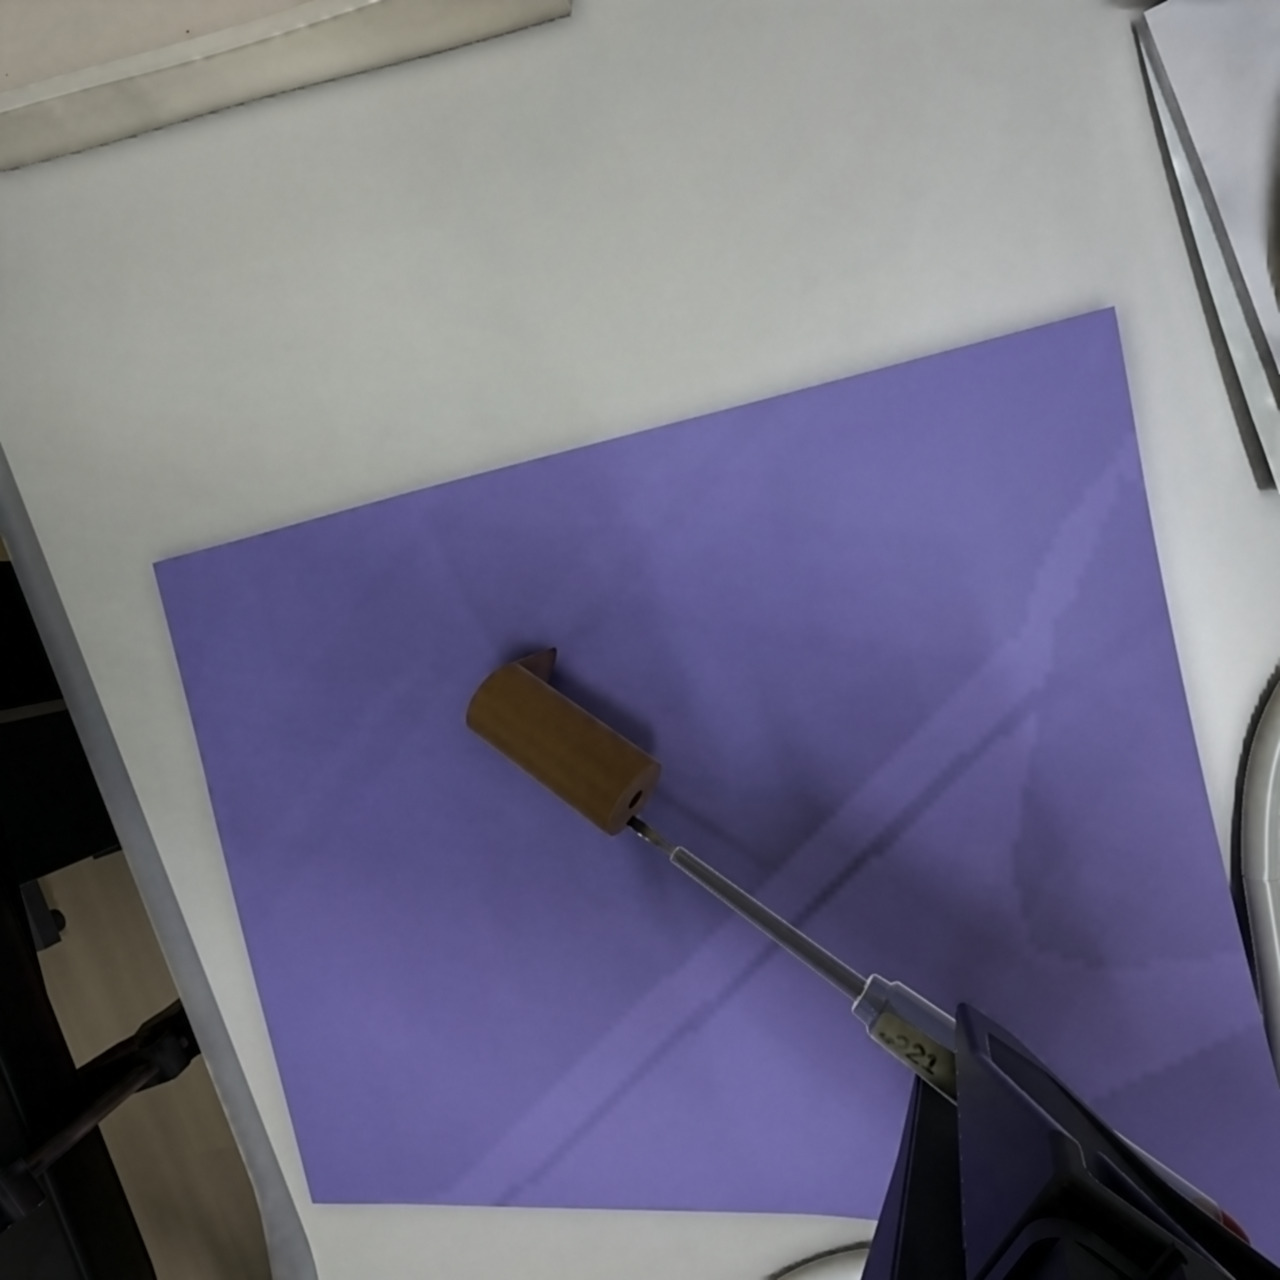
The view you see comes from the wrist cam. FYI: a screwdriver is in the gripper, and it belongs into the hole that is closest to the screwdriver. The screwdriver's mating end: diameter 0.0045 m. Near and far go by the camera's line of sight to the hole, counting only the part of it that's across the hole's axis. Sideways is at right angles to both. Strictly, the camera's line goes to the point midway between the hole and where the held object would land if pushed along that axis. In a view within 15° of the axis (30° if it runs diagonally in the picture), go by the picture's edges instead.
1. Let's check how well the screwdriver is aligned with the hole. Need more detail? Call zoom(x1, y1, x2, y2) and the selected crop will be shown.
zoom(570, 770, 710, 910)
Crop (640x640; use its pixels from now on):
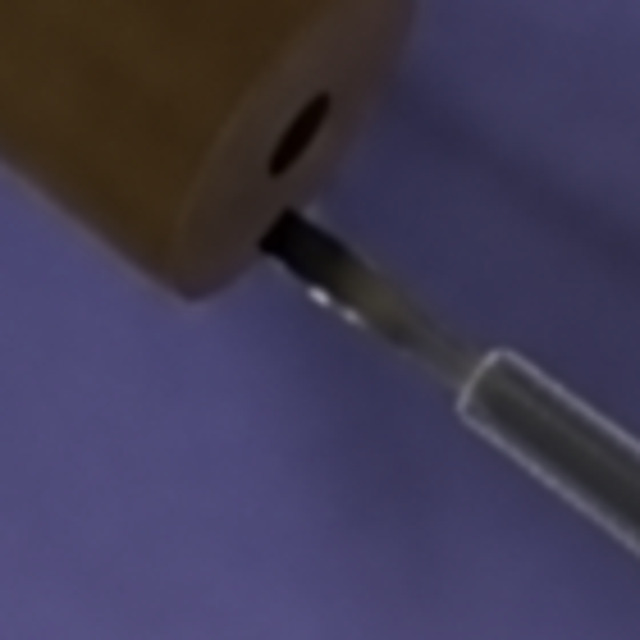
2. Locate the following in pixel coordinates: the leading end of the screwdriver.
[272, 226]
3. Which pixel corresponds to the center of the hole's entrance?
[299, 134]
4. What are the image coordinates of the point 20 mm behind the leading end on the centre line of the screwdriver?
[564, 442]
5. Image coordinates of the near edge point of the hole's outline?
[288, 125]
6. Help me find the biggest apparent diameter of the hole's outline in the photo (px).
103 px
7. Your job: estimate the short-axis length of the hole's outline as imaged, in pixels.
27 px
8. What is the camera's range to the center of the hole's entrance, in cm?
19.4 cm
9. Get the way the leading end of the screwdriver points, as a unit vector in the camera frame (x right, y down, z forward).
[-0.79, -0.49, 0.37]
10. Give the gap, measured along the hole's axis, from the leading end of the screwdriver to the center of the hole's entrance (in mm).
1.8 mm
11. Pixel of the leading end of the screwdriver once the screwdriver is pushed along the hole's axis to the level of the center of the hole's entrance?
[246, 207]
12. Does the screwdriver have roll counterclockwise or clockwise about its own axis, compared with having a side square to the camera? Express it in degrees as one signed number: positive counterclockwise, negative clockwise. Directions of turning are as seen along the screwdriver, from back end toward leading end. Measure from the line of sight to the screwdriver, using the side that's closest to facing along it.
-12
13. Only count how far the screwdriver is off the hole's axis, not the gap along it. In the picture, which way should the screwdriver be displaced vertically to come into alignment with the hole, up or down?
Up
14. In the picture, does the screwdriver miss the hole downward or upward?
It misses downward in the picture.
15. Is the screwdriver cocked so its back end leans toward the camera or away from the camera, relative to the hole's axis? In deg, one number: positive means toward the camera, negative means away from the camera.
0
